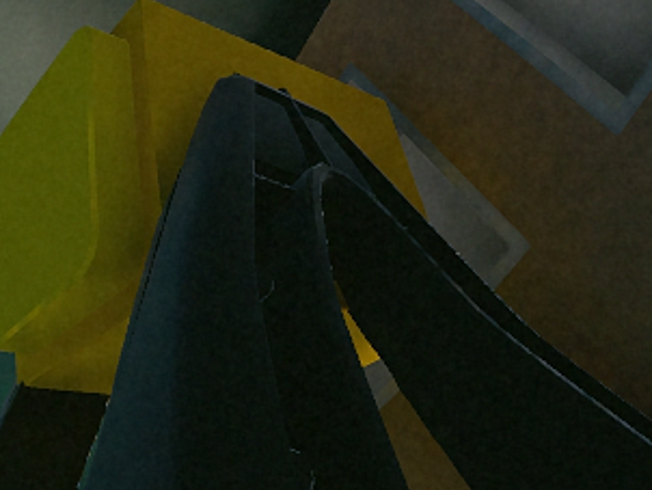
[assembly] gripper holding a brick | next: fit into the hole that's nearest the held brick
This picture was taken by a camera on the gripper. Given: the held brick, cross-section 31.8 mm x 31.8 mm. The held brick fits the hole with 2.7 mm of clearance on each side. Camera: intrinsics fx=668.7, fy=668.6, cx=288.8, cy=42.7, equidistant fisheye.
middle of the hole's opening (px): (355, 248)
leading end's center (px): (334, 257)
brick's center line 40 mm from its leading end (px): (56, 199)
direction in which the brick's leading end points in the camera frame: [0.73, 0.33, 0.59]
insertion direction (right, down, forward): [0.72, 0.17, 0.67]
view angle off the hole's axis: 40 deg
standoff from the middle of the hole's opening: 10.5 mm
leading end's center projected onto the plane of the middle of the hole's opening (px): (382, 252)

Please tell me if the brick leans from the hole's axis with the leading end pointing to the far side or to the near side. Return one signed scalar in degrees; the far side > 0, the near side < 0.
-1

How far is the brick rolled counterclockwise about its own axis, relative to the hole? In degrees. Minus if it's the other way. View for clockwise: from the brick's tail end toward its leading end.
-17

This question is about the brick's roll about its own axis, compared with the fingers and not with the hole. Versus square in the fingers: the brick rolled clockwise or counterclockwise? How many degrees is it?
clockwise, 8 deg

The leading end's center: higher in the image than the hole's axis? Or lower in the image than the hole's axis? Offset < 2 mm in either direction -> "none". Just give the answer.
none

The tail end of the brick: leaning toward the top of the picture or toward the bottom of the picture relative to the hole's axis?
up

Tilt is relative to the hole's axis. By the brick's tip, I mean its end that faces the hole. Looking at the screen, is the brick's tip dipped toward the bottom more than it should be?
Yes

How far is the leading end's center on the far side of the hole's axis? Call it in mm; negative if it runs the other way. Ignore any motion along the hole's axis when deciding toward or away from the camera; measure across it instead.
-5.1

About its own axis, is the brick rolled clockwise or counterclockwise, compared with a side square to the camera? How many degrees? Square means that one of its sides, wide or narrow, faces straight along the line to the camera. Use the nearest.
counterclockwise, 33 deg
